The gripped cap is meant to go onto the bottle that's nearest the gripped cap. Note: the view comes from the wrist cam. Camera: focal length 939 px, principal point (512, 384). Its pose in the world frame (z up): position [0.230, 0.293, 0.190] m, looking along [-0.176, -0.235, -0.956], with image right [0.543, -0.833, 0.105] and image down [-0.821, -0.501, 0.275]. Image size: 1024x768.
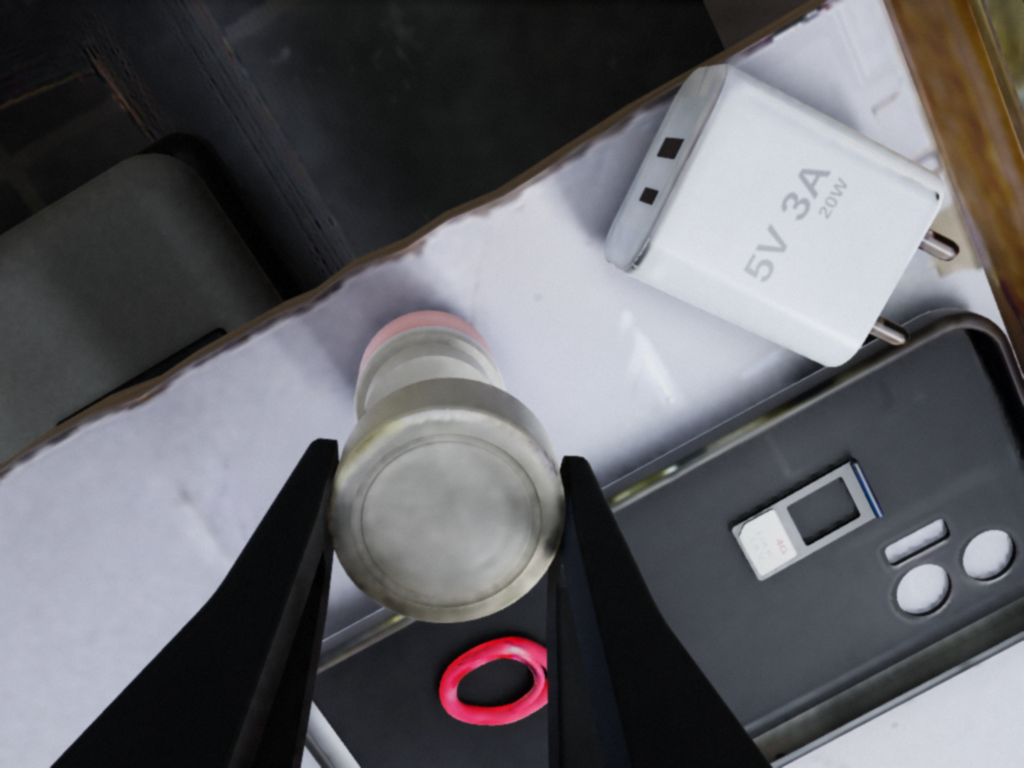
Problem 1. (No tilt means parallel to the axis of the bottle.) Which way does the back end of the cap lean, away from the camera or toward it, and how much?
Away from the camera, 4 degrees.
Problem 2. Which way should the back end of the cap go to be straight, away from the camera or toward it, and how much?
Toward the camera, 4 degrees.
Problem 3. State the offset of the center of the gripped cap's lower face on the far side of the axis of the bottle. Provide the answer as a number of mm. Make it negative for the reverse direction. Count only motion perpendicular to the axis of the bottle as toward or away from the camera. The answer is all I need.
-1
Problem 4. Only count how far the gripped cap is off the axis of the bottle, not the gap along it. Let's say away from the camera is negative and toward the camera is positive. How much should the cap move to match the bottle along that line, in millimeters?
-1 mm
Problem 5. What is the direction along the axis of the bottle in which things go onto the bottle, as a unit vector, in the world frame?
[0.00, 0.00, -1.00]
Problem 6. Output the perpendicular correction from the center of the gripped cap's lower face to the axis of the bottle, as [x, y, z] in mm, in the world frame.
[-1.6, 0.7, 0.0]
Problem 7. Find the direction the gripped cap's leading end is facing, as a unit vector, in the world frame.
[0.10, -0.01, -0.99]
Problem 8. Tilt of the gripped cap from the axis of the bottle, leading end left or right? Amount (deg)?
right, 4°
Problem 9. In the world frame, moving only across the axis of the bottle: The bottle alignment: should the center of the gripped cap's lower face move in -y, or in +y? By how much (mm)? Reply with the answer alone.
+y, 1 mm
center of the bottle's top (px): (433, 424)
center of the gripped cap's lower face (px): (448, 482)
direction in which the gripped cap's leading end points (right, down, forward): [-0.04, -0.35, 0.94]
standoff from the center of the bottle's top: 29 mm
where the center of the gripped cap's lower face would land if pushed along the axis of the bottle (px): (441, 419)
